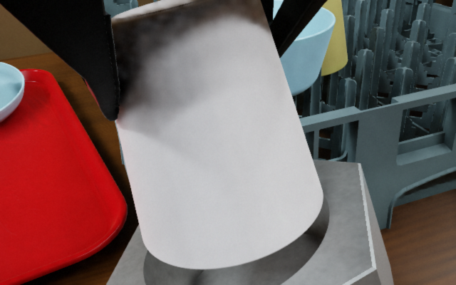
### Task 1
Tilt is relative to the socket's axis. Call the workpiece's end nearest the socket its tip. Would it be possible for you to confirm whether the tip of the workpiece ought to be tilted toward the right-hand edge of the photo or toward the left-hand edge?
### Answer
It ought to be tilted toward the right-hand edge.
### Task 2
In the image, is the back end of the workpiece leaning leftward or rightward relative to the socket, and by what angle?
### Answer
Rightward, 8°
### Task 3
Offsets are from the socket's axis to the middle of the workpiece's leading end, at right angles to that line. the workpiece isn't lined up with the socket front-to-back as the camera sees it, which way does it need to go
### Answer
forward, toward the camera
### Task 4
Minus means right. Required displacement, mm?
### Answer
3 mm
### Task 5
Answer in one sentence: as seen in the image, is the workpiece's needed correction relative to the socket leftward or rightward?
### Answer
Its needed correction is leftward.
